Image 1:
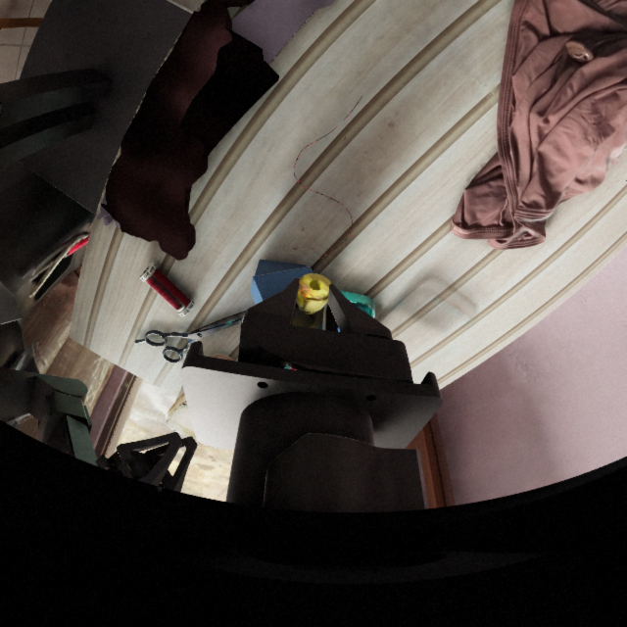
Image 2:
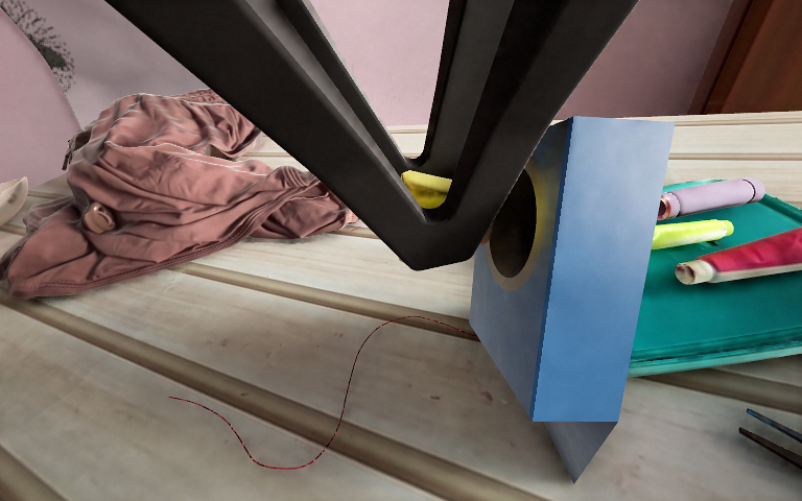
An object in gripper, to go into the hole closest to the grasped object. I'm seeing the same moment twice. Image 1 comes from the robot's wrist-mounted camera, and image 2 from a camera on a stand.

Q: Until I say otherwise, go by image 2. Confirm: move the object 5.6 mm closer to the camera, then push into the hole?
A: Yes. It's already straight, so go ahead.
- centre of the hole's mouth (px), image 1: [299, 311]
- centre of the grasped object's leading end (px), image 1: [307, 306]
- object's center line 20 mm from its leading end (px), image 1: [315, 288]
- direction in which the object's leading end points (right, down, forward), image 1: [-0.24, 0.57, 0.79]
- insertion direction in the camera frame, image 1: [-0.26, 0.55, 0.79]
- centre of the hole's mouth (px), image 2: [508, 223]
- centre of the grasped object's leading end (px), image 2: [485, 219]
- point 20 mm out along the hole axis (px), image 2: [425, 219]
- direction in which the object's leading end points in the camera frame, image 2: [1.00, 0.01, 0.07]
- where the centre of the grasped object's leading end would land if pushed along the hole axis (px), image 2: [499, 220]
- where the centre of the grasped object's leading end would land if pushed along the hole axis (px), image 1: [306, 310]
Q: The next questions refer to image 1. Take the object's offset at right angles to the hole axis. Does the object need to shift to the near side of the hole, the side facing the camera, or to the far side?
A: near
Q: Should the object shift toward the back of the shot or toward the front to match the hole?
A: Toward the front
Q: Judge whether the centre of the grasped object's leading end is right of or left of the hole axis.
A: right
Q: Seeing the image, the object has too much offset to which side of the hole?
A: The right
